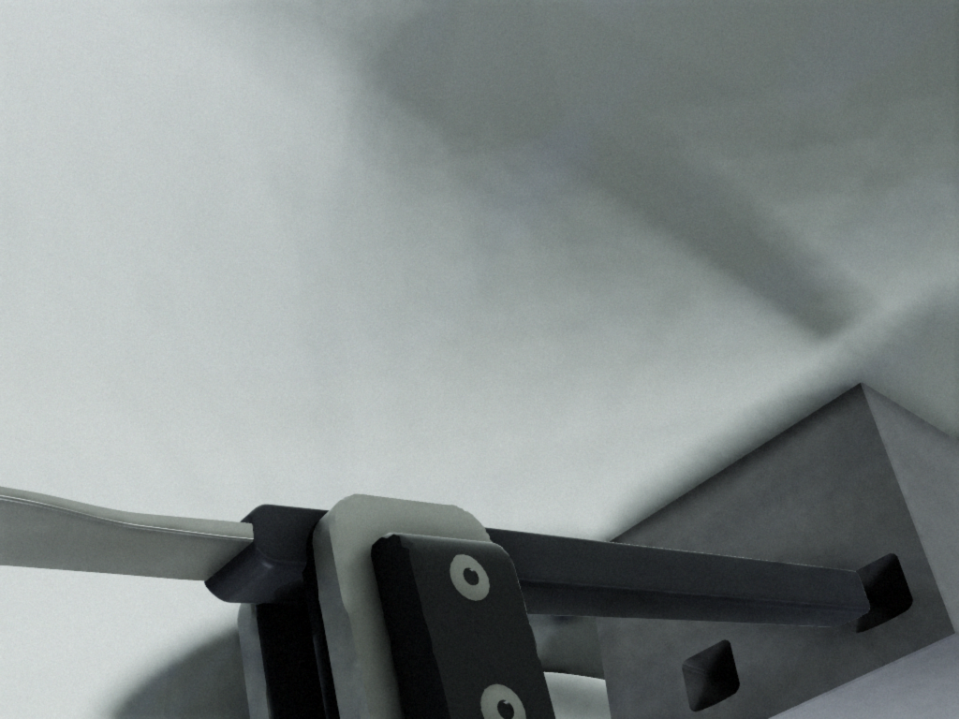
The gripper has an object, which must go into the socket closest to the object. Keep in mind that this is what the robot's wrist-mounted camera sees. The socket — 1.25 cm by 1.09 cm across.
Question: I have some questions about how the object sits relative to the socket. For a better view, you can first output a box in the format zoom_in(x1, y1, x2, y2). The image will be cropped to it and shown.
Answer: zoom_in(699, 459, 959, 719)
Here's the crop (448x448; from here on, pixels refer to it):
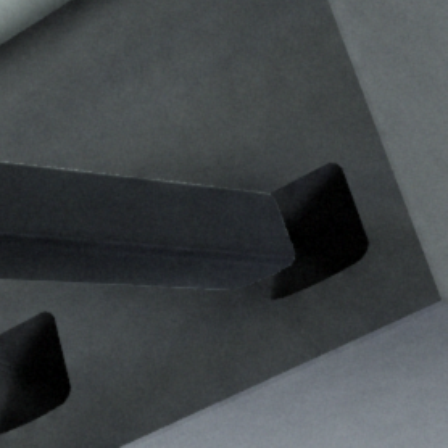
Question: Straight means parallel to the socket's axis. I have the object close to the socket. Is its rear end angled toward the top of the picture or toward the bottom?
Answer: Bottom
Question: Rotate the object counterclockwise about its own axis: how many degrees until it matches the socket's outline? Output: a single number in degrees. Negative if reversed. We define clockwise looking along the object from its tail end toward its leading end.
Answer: +3.9
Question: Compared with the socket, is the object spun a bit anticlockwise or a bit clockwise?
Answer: clockwise
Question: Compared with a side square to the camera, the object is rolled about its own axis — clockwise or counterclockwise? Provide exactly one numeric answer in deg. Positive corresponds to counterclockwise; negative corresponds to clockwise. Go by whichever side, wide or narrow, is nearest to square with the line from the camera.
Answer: +24.6
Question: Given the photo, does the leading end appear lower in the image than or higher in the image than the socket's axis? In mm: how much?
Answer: 2.9 mm lower
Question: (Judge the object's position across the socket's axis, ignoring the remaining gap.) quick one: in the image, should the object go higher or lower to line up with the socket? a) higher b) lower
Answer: a
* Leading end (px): (252, 242)
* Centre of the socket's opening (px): (302, 232)
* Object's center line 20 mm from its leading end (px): (126, 232)
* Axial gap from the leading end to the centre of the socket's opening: 6.3 mm
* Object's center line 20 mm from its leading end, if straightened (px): (124, 186)
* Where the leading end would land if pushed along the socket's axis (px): (290, 258)
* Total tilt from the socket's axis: 12.2 deg
